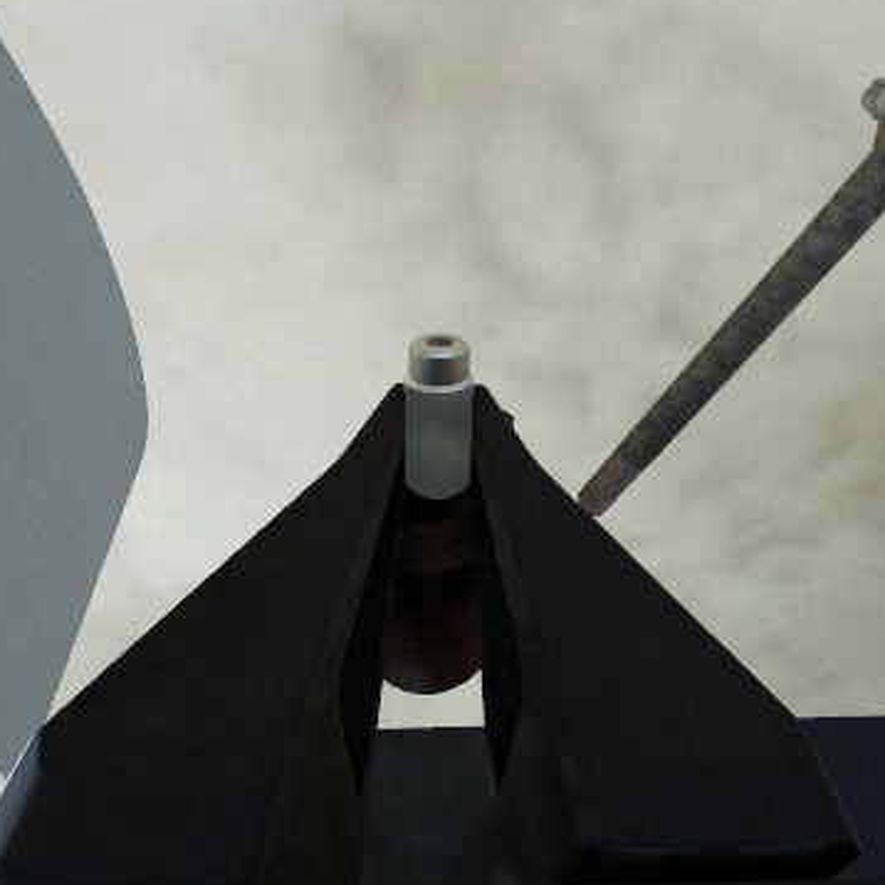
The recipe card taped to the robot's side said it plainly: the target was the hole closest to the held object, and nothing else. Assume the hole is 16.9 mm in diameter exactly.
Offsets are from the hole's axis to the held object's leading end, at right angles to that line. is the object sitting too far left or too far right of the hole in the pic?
too far right

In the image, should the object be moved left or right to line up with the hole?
Left

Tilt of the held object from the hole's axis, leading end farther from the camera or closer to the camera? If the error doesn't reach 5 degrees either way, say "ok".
Closer

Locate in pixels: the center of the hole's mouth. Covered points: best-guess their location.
[430, 489]

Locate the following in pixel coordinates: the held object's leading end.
[437, 483]

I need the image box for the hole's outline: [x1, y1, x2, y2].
[393, 460, 466, 522]

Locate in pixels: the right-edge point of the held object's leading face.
[468, 482]

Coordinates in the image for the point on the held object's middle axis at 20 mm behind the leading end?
[438, 402]

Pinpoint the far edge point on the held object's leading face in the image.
[437, 464]

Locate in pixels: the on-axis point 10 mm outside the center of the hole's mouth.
[430, 457]

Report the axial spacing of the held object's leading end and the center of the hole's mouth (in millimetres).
2.4

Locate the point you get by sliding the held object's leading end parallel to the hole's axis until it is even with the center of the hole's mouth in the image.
[437, 490]

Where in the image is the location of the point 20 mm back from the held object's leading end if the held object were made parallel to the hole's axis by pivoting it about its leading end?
[438, 415]
